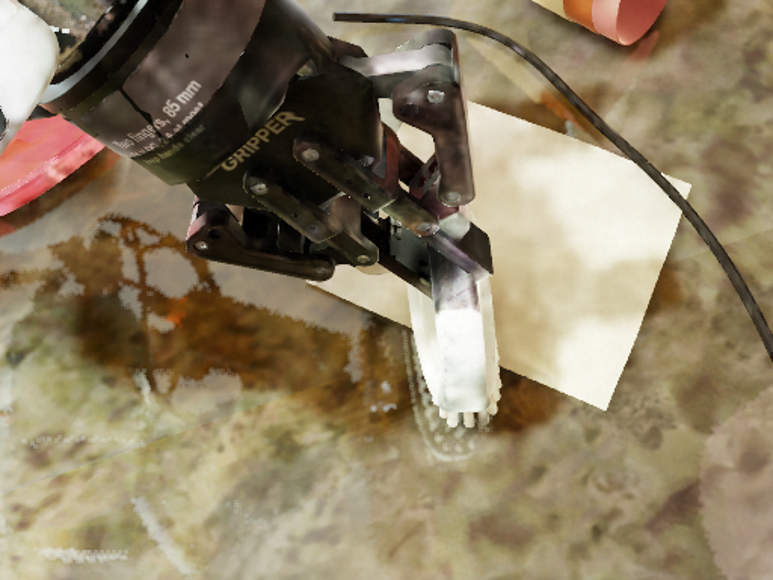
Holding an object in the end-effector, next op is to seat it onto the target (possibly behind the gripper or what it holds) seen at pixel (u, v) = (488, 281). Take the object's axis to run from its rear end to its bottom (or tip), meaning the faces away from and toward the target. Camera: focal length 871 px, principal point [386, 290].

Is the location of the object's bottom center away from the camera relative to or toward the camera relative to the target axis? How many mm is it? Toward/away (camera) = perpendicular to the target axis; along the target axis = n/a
toward, 30.5 mm

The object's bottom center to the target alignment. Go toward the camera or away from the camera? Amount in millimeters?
away, 30.5 mm
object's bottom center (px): [454, 327]
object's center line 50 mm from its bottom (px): [459, 270]
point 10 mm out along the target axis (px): [490, 270]
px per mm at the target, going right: 2.0
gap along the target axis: 3.2 mm
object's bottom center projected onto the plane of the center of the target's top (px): [454, 330]
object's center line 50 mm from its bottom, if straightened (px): [462, 271]
